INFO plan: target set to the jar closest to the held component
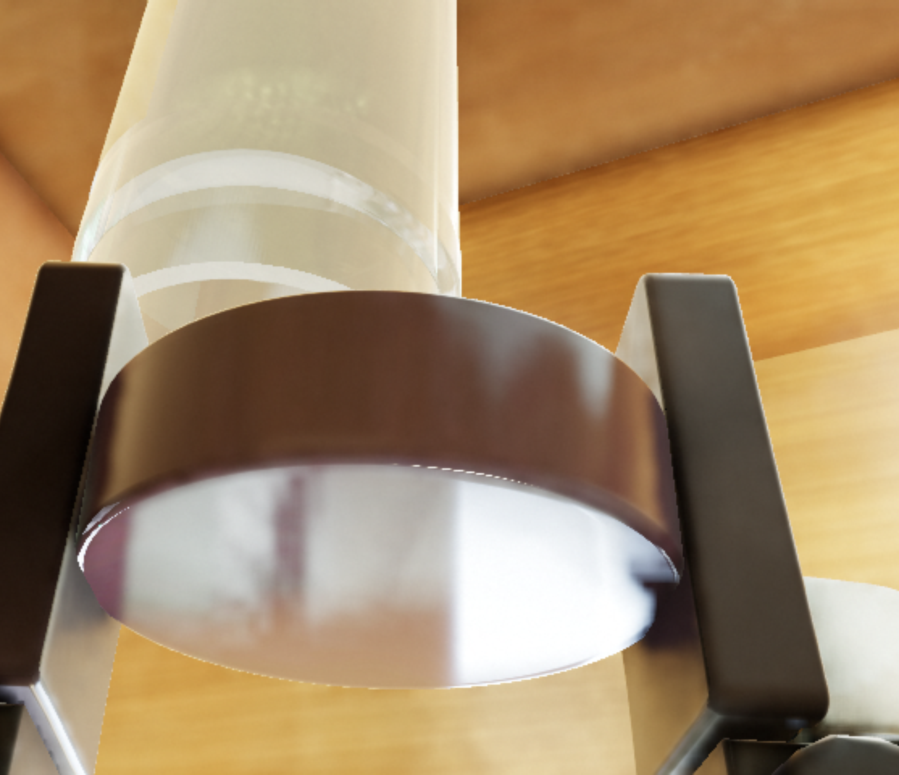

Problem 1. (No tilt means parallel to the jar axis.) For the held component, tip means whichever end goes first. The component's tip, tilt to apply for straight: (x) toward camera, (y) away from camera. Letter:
y

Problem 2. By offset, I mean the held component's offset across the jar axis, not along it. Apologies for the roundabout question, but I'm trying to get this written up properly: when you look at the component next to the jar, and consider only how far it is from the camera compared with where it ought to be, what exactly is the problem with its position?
It's too close to the camera

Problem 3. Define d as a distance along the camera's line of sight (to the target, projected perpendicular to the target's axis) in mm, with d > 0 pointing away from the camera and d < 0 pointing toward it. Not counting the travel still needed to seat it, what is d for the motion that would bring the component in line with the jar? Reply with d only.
16

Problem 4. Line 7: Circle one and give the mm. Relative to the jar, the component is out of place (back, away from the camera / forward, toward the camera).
Forward, toward the camera, 16 mm

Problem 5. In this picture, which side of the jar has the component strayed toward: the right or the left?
It has strayed toward the right.

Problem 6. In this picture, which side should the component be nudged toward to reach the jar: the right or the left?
It should be nudged toward the left.

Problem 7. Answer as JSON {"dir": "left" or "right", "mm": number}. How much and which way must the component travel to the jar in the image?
{"dir": "left", "mm": 11}
